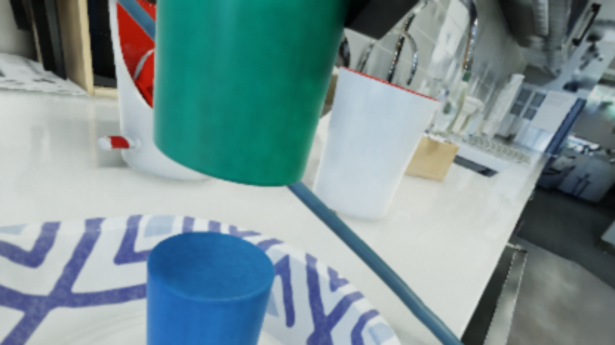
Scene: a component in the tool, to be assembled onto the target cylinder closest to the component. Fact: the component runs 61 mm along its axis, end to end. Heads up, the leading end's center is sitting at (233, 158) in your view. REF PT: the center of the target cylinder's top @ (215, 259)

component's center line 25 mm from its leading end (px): (258, 4)
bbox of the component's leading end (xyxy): [151, 132, 303, 189]
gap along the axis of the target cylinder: 26 mm
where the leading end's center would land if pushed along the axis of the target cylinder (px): (217, 266)
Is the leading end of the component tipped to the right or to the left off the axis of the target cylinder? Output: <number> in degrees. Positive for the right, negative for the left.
-1
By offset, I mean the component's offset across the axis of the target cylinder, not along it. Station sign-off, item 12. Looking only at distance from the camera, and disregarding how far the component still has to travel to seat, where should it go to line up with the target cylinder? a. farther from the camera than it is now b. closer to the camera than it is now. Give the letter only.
a
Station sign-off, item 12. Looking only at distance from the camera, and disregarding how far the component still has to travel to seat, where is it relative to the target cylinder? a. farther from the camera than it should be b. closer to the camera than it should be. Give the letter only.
b
